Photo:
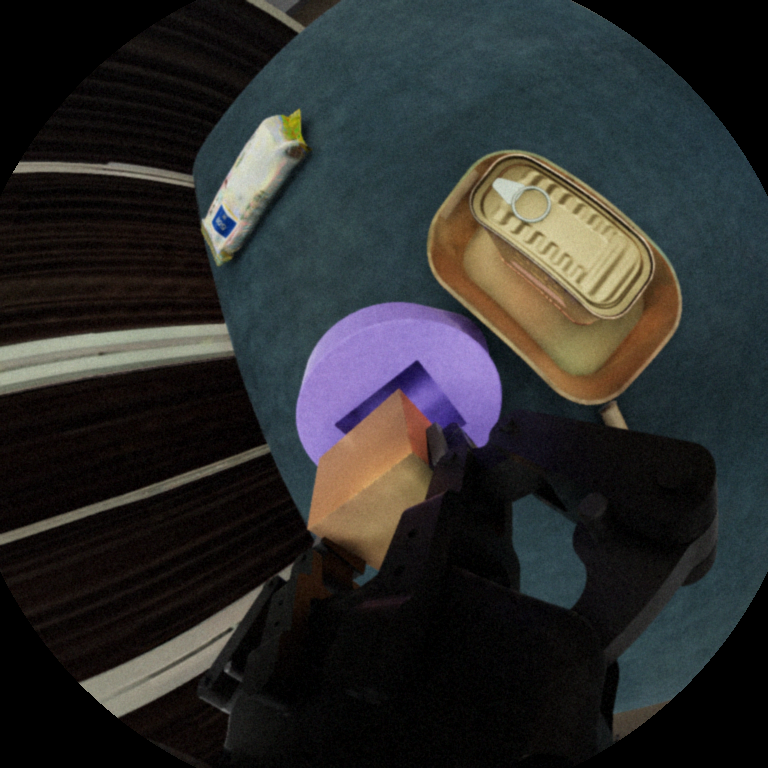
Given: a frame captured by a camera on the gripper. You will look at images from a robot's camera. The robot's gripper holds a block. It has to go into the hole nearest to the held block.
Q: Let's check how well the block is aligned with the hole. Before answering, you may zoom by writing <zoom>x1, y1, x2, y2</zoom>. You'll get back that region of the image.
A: <zoom>240, 310, 520, 590</zoom>
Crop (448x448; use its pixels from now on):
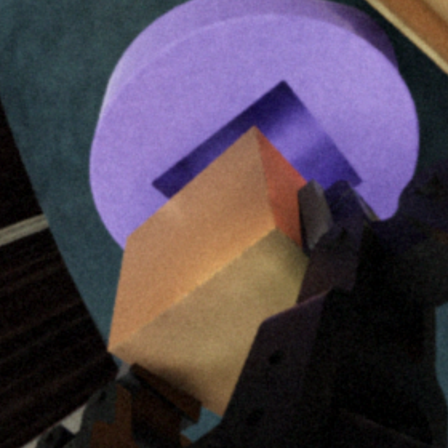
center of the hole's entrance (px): (262, 182)
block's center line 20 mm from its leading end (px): (250, 274)
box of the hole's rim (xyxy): [149, 79, 365, 261]
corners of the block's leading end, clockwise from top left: (125, 236), (253, 124), (354, 228), (233, 318)
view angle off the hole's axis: 38 degrees
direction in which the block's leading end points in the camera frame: [-0.08, -0.34, 0.94]
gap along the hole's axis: 22.8 mm
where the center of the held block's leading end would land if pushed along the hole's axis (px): (233, 190)
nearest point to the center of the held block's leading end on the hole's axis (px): (275, 225)
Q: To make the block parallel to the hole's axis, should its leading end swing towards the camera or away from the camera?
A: towards
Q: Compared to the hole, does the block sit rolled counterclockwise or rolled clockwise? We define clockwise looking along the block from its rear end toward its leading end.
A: counterclockwise
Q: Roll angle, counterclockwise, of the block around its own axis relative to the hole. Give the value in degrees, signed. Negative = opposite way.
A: 3
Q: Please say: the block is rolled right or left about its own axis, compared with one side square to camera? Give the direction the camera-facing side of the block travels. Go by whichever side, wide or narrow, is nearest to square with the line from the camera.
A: left
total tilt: 9 degrees
